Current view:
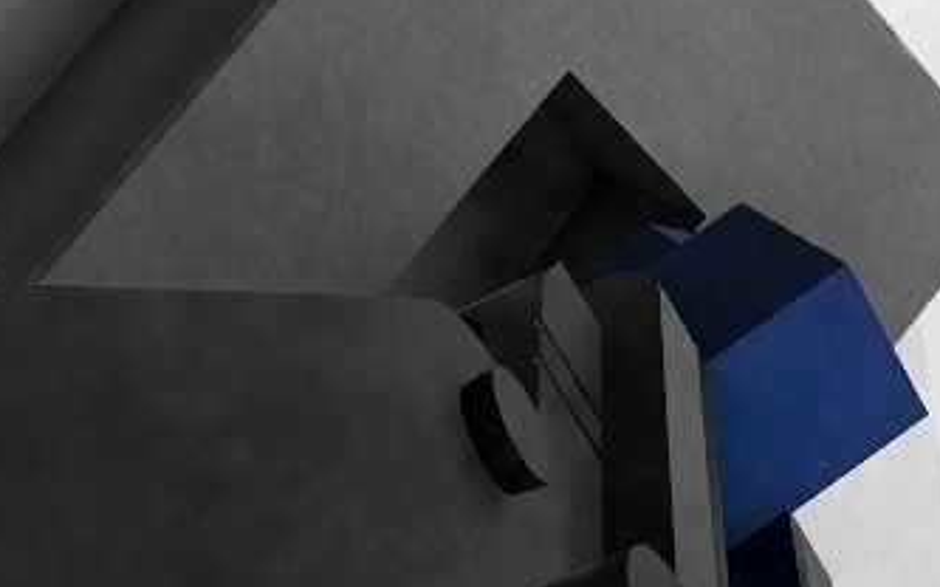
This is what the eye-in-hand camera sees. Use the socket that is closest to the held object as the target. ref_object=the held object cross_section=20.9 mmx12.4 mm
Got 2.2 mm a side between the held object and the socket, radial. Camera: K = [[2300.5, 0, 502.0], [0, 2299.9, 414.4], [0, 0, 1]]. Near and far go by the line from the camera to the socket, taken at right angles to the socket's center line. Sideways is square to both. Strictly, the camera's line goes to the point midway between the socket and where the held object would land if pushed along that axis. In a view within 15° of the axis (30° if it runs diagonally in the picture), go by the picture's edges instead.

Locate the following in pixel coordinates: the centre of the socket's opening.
x=529, y=278
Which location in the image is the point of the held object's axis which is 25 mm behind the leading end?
x=749, y=431
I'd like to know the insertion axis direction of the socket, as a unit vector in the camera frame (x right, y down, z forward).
[-0.45, -0.29, 0.84]
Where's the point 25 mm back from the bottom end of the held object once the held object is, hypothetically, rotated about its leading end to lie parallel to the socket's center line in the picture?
x=799, y=418
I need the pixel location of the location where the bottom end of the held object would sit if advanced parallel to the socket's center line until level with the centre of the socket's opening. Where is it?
x=585, y=307
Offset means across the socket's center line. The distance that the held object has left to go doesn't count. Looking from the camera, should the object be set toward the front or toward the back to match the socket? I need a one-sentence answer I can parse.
It should be set toward the front.
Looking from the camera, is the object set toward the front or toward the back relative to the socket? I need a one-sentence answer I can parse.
It is set toward the back.
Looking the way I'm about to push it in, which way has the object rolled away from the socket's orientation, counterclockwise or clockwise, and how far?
Clockwise, 14°.
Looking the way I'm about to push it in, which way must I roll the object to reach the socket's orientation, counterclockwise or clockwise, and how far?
Counterclockwise, 14°.
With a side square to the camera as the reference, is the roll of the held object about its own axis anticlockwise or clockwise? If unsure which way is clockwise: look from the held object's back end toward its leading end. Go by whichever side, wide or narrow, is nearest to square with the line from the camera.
Clockwise
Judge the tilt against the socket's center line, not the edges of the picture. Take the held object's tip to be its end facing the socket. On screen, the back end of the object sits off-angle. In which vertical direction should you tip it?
Up
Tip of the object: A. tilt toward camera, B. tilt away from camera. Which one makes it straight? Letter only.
A
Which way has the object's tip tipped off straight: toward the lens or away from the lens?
Away from the lens, by 7°.
